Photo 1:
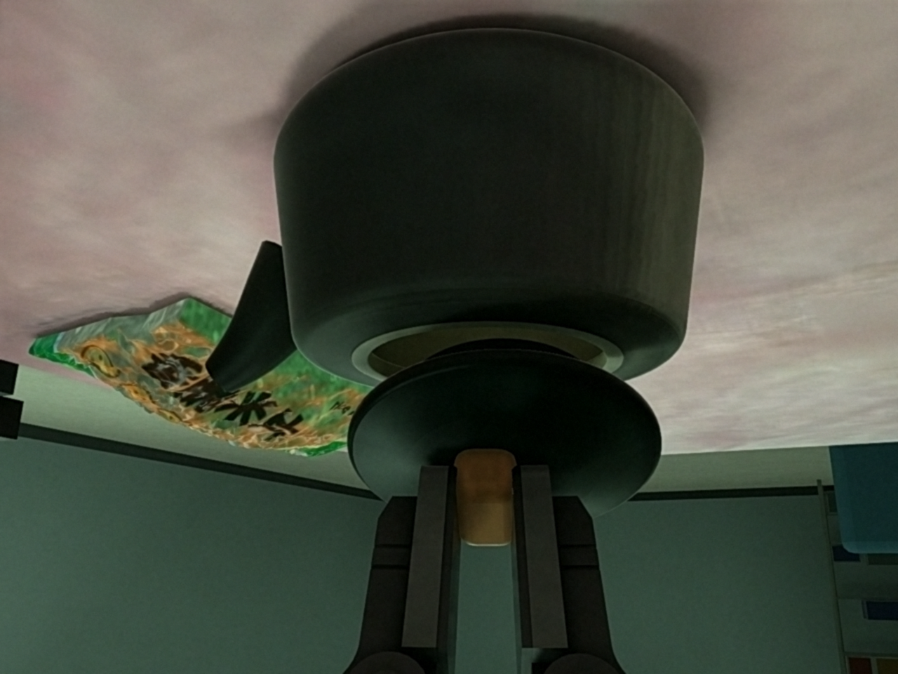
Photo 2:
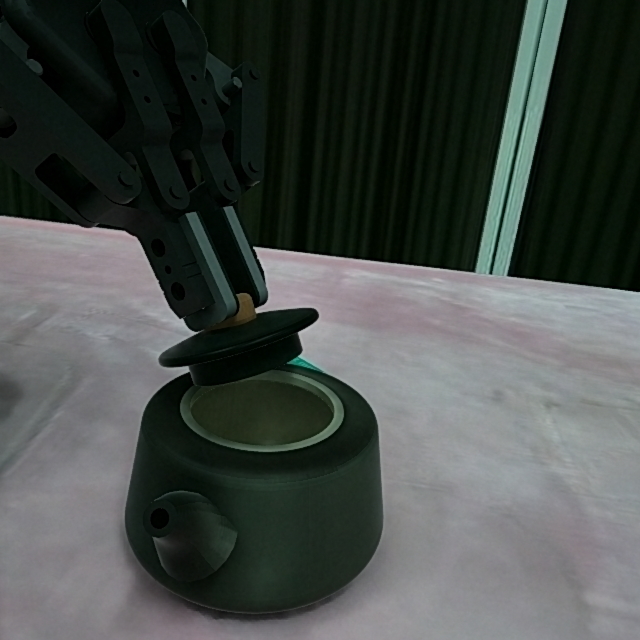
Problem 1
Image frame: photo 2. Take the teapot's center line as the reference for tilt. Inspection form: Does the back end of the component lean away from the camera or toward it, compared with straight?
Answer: The back end leans 15° away from the camera.
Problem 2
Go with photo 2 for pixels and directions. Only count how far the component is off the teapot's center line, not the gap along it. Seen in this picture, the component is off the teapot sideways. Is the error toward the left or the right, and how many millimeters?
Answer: Toward the left, 6.1 mm
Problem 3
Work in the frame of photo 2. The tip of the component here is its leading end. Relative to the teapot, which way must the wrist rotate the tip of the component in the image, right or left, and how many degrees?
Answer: Left, 20 degrees
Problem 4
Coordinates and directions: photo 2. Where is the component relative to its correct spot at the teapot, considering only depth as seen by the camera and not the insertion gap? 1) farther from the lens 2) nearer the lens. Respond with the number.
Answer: 1
